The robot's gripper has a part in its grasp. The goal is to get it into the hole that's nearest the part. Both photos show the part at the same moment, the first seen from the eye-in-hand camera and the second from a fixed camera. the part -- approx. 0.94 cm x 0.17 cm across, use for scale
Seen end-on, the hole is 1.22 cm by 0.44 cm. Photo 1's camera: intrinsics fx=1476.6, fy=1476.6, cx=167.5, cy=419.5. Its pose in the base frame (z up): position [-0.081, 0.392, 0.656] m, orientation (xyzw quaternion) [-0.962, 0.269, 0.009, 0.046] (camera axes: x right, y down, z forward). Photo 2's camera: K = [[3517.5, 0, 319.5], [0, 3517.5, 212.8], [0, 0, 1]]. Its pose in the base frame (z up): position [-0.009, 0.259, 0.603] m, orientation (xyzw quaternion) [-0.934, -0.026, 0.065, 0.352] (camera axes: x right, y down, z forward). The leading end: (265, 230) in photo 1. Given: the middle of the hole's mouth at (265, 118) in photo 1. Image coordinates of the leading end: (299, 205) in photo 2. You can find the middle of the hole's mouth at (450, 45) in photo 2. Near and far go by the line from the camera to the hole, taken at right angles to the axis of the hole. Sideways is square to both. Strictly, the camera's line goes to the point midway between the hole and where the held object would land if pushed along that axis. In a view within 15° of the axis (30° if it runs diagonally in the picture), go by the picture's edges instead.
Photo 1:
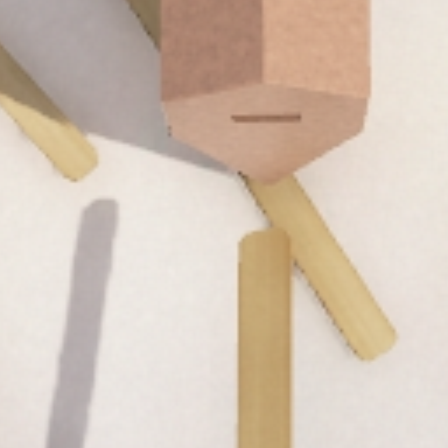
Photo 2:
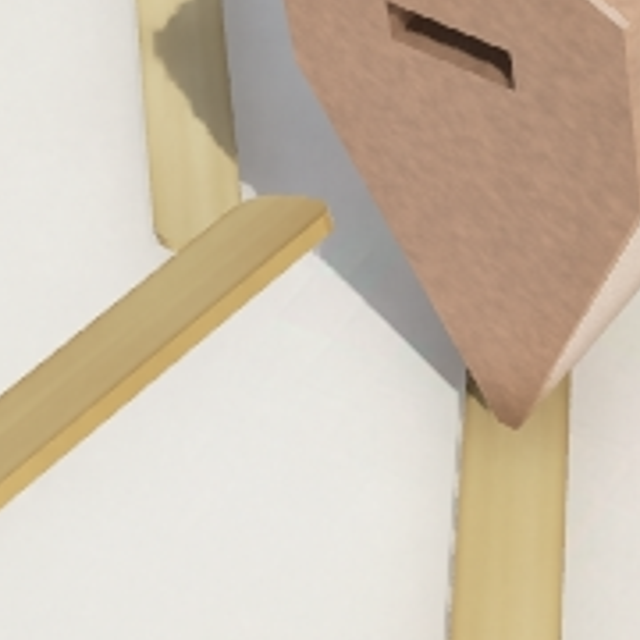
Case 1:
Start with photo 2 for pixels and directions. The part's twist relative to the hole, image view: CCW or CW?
CCW
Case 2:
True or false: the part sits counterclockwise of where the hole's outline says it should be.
True.
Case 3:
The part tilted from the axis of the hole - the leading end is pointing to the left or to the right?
Right
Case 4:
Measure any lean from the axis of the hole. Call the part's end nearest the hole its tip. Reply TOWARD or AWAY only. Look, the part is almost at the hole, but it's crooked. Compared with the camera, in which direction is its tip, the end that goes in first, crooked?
AWAY
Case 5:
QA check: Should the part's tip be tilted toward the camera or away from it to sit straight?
The tip should be tilted 8° toward the camera.
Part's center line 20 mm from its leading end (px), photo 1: (264, 339)
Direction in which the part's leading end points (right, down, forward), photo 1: [0.02, -0.97, 0.26]
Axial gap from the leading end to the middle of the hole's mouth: 20.0 mm
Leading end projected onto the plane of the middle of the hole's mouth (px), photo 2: (448, 44)
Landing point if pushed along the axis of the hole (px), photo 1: (264, 118)
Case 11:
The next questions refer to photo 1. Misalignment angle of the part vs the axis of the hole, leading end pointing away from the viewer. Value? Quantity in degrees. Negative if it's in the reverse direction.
10
